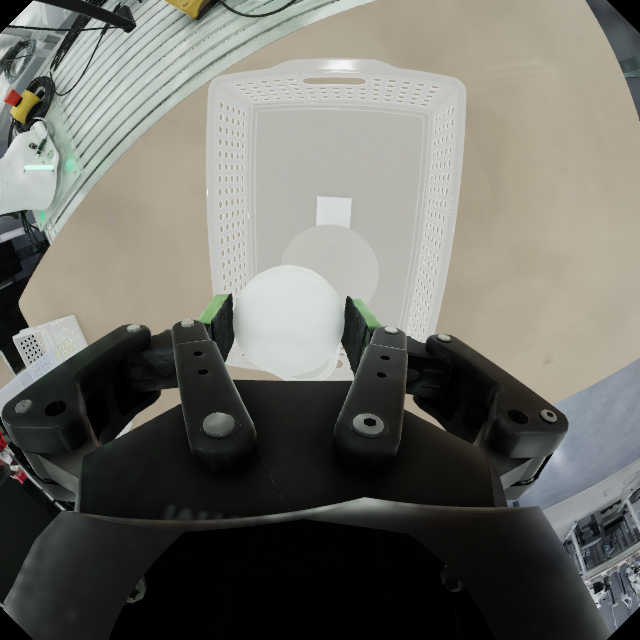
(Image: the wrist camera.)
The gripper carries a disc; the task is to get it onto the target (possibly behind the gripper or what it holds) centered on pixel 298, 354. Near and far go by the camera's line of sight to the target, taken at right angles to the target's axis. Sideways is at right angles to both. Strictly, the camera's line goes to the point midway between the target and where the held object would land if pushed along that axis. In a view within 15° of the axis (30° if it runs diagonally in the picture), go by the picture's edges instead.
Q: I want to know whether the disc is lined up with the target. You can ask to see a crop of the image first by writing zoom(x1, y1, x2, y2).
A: zoom(110, 120, 430, 440)
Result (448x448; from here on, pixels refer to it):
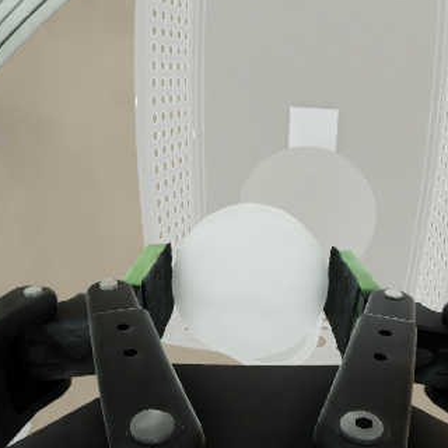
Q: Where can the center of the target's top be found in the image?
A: [264, 328]
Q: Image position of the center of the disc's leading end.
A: [249, 277]
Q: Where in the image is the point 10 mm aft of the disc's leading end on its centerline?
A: [250, 284]
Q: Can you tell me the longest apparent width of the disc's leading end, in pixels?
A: 146 px
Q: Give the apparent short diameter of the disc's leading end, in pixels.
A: 141 px
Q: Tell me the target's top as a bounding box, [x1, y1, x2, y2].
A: [211, 277, 320, 371]
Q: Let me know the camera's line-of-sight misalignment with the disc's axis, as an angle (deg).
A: 15°
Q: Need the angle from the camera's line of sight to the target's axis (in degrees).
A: 35°
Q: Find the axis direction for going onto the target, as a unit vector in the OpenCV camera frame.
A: [0.14, -0.44, 0.89]
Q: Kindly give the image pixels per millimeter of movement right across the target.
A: 2.4
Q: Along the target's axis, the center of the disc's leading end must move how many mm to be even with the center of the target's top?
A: 10 mm
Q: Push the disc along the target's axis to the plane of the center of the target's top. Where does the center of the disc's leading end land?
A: [255, 265]
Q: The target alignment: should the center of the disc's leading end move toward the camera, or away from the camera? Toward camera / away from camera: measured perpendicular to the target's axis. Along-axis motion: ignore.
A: Away
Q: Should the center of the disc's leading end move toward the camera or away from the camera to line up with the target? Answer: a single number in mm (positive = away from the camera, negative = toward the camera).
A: 25
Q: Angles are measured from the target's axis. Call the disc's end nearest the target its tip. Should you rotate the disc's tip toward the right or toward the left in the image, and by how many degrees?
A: Toward the right, 9°
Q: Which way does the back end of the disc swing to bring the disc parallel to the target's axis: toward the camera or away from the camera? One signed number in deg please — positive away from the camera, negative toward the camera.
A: 16
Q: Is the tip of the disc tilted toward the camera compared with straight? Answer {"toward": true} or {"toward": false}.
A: {"toward": false}
